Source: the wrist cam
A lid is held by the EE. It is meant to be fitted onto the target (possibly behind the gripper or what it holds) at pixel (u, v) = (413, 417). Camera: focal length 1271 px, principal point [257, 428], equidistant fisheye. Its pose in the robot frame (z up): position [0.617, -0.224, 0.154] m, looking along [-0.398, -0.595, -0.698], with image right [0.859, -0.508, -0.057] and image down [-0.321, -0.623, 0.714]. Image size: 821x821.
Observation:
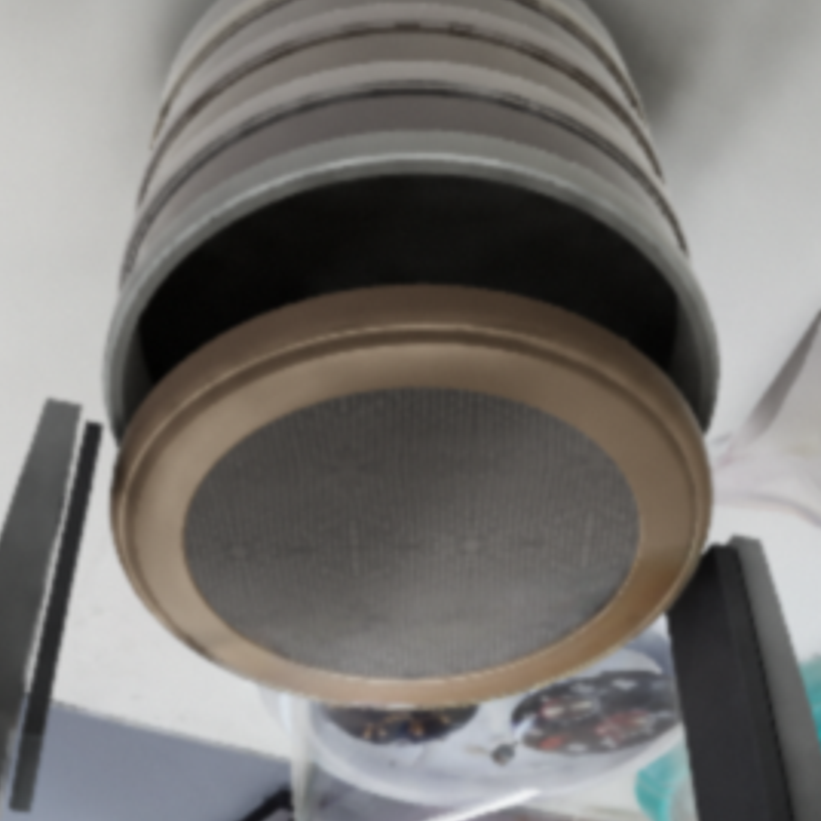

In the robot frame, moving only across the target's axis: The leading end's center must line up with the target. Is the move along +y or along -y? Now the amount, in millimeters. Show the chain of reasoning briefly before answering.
Move right ≈ 0.6 mm, along [0.91, -0.41, 0.00]
Move farther from the camera ≈ -16.1 mm, along [-0.41, -0.91, 0.00]
y: 0.6 × -0.41 + -16.1 × -0.91 = 14.4 mm
So: +y, 14.4 mm
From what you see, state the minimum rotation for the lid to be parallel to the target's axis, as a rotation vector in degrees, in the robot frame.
[0, 0, 0]
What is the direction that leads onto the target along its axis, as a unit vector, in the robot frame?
[0.00, 0.00, -1.00]
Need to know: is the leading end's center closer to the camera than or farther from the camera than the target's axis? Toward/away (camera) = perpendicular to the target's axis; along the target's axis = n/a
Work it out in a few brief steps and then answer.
Leading end at [411, 518], target at [413, 417]
Gap along the axis ≈ 0.9 mm
Pushed straight on, it lands at [411, 513]
Its miss has a component of 95.5 px farther from the camera
Scale that way ≈ 5.93 px/mm
Offset = 95.5 / 5.93 = 16.1 mm
So: Farther
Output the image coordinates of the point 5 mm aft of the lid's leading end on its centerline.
[412, 551]
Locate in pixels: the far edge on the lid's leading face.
[416, 684]
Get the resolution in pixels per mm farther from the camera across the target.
6.4
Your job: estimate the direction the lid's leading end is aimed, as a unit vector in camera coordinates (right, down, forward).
[0.05, -0.71, 0.70]
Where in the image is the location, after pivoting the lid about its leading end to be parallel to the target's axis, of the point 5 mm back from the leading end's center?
[412, 551]
